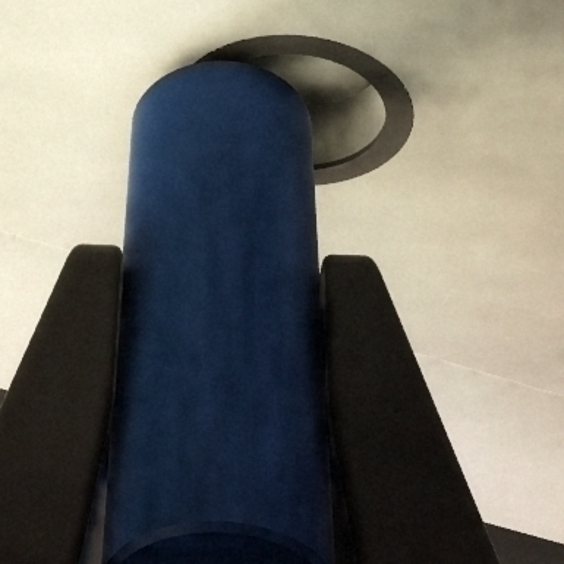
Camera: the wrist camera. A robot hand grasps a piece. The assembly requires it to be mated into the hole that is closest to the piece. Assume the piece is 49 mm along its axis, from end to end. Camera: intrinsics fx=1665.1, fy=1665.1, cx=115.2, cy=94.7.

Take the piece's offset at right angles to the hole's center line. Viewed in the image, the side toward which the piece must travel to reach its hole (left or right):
Right

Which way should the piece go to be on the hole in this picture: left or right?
right

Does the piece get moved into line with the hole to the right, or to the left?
right

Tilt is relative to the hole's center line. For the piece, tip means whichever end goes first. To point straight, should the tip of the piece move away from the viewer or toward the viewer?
toward

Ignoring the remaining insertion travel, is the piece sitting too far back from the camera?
No.

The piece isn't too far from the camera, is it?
No, it isn't.

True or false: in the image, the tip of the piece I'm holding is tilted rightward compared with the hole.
False

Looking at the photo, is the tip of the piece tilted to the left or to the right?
To the left.

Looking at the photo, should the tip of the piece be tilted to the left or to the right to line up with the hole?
To the right.
